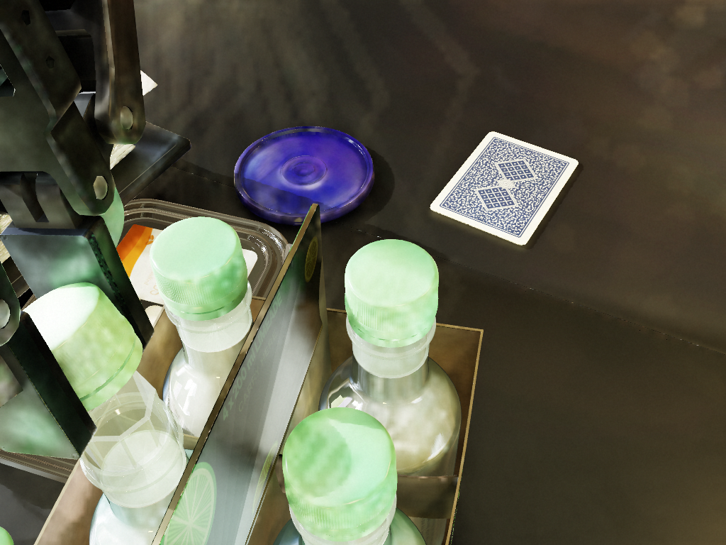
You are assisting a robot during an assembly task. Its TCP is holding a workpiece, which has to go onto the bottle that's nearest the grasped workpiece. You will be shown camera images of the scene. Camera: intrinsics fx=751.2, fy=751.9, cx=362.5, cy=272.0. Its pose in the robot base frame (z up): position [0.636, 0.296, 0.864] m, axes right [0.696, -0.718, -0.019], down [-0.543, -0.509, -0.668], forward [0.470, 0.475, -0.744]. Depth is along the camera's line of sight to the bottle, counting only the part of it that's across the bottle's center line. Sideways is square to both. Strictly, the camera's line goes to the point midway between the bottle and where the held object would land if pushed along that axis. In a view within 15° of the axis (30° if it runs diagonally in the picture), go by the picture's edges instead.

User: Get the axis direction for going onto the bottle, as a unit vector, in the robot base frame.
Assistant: [0.00, 0.00, -1.00]
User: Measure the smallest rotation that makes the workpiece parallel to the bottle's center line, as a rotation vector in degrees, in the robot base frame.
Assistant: [21, 7, 0]
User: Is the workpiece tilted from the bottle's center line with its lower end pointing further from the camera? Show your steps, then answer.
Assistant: If it were straight, the workpiece would be seen about 39° from end-on
It's seen about 59° from end-on
Its back end leans 59 - 39 = 20° further from the camera, so its lower end points nearer to the camera
Answer: no
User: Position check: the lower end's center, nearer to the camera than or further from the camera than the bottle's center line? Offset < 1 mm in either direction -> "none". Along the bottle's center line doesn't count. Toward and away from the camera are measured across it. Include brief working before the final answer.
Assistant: Lower end at [94, 373], bottle at [112, 405]
Gap along the axis ≈ 10.4 mm
Pushed straight on, it lands at [106, 398]
Its miss has a component of 8.3 px further from the camera
Scale that way ≈ 3.36 px/mm
Offset = 8.3 / 3.36 = 2.5 mm
Answer: further
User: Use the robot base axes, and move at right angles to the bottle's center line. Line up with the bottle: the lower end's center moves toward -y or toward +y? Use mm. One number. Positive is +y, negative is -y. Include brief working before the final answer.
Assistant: Move to the right ≈ 0.5 mm, along [0.98, -0.22, 0.00]
Move further from the camera ≈ -2.5 mm, along [0.22, 0.98, 0.00]
y: 0.5 × -0.22 + -2.5 × 0.98 = -2.6 mm
Answer: -2.6
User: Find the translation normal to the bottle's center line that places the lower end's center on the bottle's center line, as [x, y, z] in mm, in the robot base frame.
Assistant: [0.0, -2.5, 0.0]
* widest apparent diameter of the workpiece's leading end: 117 px
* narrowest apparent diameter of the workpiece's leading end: 56 px
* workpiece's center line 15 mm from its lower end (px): [54, 328]
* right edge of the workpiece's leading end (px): [140, 340]
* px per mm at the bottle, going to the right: 4.5
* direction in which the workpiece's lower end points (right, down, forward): [0.36, 0.73, 0.58]
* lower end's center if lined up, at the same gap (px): [100, 380]
